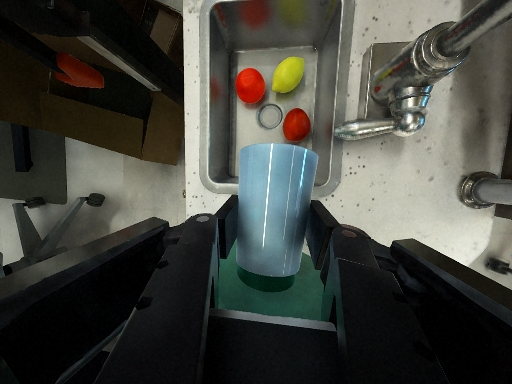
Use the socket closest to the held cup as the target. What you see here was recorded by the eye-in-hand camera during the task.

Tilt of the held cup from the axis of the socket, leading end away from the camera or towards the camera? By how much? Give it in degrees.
towards, 9.4°
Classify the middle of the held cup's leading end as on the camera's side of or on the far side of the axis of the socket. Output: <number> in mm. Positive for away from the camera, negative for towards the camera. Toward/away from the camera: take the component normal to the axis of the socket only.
-23
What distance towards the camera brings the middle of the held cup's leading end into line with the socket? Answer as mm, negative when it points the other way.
-23
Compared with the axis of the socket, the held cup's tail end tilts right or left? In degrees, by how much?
left, 1.3°
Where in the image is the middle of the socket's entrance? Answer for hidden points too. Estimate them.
(265, 272)
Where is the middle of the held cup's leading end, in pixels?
(267, 263)
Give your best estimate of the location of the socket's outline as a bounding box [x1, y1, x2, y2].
[236, 257, 294, 292]
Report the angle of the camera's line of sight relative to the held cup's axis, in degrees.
70.8°
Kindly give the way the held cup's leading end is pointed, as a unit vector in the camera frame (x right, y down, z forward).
[-0.11, 0.99, -0.06]
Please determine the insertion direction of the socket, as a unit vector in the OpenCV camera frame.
[-0.11, 0.99, 0.11]
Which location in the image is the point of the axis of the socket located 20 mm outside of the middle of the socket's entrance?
(268, 246)
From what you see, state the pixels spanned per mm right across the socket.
1.3
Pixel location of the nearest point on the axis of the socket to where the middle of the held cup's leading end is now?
(268, 247)
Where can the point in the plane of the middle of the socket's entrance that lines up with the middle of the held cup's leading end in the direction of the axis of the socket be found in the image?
(263, 293)
